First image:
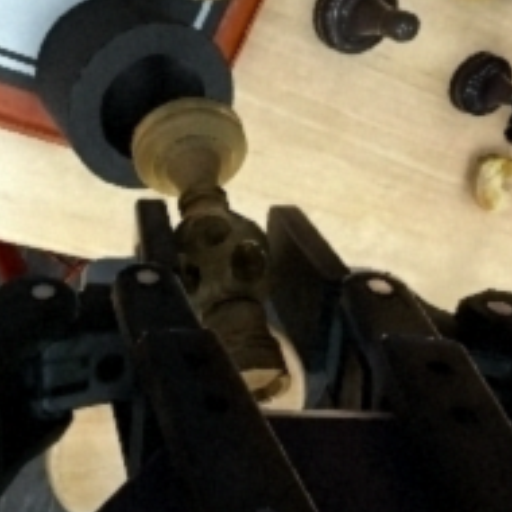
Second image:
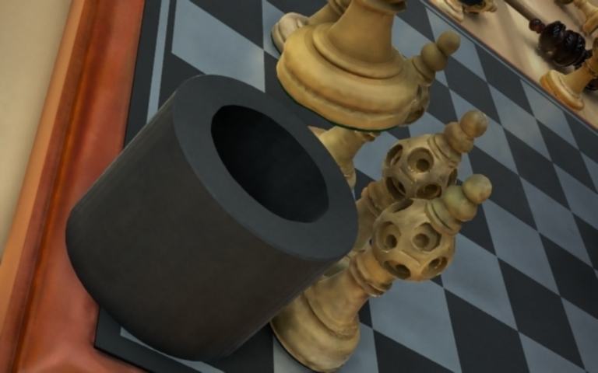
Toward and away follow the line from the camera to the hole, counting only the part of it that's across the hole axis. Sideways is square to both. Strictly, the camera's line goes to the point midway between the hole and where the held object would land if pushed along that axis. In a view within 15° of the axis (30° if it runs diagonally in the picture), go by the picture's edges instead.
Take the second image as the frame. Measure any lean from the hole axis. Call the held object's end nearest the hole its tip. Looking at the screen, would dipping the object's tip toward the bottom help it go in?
No
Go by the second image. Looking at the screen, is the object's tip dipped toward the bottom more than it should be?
Yes
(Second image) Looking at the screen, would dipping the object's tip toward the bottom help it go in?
No
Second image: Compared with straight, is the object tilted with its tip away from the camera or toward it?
It's tilted with its tip away from the camera.
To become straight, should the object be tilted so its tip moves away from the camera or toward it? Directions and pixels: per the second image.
It should be tilted so its tip moves toward the camera.
